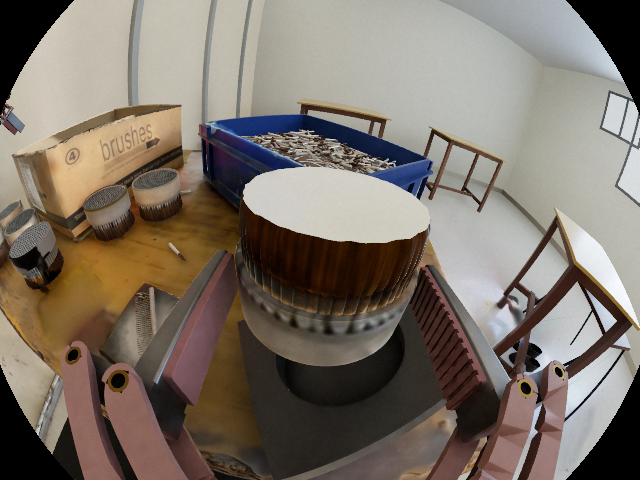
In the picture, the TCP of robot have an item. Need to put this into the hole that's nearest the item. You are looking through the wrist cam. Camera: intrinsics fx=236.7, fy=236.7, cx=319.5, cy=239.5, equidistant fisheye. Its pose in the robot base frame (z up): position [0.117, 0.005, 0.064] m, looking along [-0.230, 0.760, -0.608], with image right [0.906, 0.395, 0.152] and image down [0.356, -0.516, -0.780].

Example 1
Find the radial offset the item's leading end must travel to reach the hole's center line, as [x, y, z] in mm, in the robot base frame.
[-0.1, 0.5, 0.0]
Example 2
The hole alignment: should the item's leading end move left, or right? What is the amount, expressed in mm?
0.2 mm right
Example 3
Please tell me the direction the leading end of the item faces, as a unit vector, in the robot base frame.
[0.08, -0.08, -0.99]
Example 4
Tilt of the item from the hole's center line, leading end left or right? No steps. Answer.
Left
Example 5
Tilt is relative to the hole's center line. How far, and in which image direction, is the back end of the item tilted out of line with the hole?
19° to the right
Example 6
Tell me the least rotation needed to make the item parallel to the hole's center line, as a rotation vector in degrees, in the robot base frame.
[4, -20, 2]
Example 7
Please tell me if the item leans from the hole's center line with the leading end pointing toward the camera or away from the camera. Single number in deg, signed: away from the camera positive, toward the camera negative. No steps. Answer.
8
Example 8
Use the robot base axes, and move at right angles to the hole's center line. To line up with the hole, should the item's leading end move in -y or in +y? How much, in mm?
0.5 mm +y
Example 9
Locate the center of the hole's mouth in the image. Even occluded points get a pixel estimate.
(338, 345)
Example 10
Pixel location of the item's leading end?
(321, 296)
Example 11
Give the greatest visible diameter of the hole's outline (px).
131
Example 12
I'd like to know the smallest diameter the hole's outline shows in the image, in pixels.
102
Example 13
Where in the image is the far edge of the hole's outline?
(324, 304)
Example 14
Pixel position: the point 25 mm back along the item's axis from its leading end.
(327, 258)
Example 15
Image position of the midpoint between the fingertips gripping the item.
(326, 263)
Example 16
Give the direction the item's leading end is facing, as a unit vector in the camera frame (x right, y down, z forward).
[-0.11, 0.84, 0.53]
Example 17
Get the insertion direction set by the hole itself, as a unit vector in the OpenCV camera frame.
[0.24, 0.86, 0.46]
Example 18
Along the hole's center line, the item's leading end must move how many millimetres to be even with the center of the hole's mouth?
45.4 mm
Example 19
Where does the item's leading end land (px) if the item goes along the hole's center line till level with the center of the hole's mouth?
(337, 346)
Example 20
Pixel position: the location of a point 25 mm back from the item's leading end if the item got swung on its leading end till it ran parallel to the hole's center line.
(308, 257)
